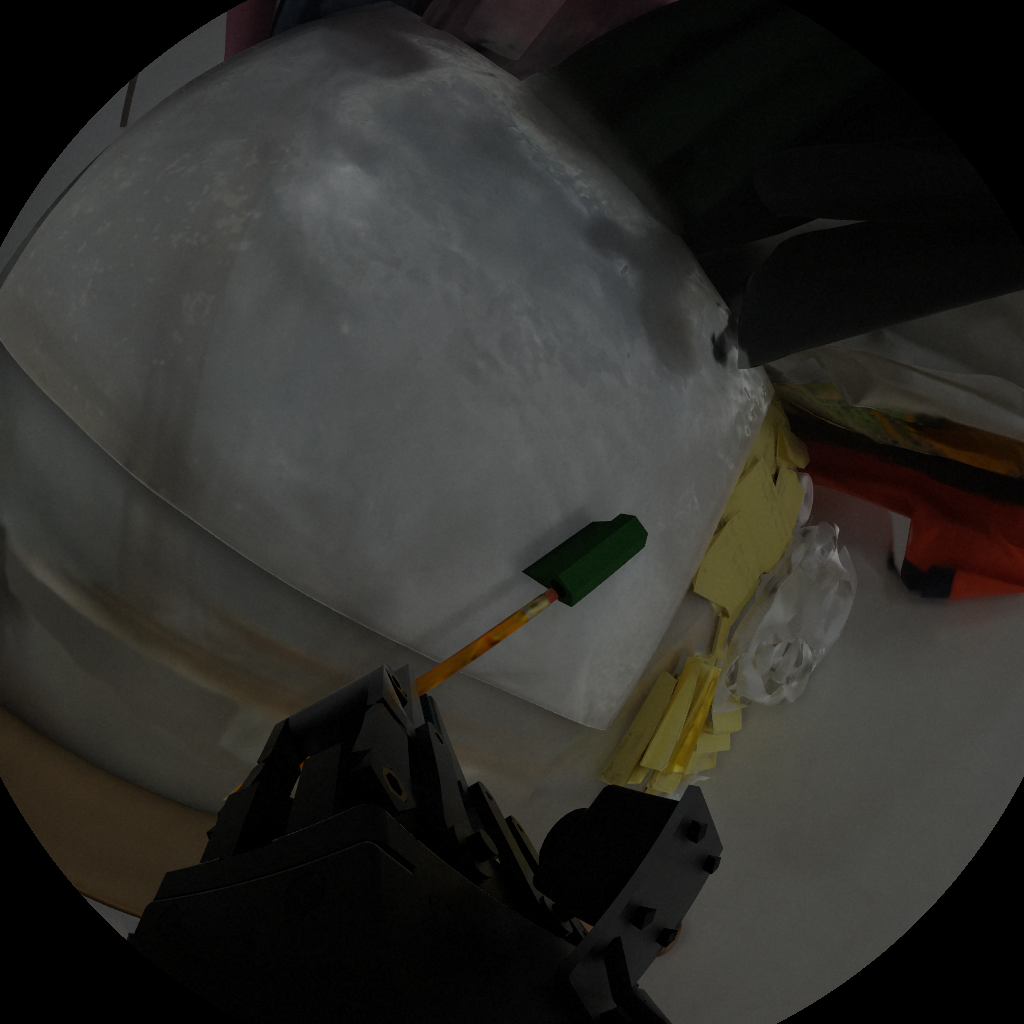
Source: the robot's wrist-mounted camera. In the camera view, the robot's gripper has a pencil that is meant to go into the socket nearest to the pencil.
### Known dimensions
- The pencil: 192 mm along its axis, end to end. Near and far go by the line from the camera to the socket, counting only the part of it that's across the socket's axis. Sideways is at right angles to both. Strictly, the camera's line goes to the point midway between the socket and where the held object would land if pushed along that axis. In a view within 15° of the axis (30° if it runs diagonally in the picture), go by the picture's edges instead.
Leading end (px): [554, 592]
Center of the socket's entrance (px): [558, 588]
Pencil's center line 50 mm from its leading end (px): [468, 653]
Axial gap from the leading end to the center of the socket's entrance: 0.2 mm
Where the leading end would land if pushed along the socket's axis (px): [555, 592]
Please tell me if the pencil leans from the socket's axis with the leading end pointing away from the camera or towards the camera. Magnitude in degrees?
Away, 1 deg
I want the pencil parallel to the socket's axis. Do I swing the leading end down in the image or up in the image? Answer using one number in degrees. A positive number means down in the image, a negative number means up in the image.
0
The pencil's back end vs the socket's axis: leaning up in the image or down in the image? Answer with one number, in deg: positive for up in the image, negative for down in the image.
0
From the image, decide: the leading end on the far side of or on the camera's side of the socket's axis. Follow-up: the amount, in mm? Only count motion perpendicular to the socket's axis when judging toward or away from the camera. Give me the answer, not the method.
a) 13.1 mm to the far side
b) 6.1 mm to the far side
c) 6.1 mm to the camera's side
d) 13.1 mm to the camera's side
b
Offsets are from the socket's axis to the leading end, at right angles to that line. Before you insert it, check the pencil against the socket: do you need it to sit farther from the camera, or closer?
Closer
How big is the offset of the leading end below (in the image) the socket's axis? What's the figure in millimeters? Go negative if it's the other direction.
0.5
